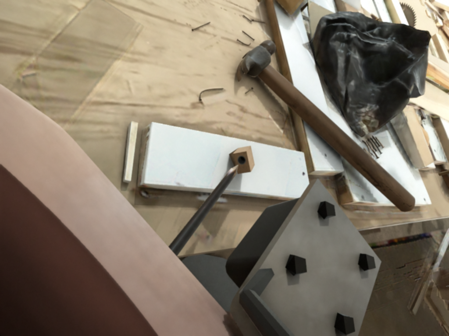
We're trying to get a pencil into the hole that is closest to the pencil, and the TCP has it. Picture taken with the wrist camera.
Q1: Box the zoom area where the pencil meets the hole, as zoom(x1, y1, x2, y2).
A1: zoom(190, 110, 290, 210)
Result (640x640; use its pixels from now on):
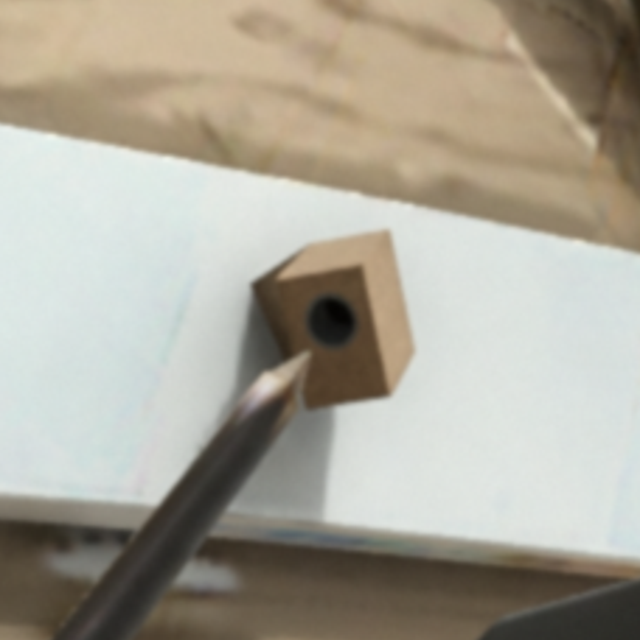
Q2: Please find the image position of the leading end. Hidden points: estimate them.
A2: (309, 353)
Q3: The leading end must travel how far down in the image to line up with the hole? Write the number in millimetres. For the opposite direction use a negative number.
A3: -2.6
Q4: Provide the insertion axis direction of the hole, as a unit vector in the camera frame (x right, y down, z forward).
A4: [0.23, -0.26, 0.94]
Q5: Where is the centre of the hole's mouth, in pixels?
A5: (331, 321)
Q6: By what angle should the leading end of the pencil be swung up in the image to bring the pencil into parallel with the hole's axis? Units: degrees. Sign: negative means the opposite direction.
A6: -10
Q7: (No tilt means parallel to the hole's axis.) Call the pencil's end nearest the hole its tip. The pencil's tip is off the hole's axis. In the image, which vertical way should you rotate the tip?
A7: Down
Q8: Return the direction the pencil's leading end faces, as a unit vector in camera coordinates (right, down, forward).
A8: [0.36, -0.42, 0.83]
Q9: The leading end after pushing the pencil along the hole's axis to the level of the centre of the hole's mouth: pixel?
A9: (320, 338)
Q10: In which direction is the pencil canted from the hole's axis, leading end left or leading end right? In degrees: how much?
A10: 8 deg right
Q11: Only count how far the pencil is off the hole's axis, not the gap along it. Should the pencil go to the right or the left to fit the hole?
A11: It should go to the right.
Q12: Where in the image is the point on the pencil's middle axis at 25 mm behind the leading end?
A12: (249, 430)
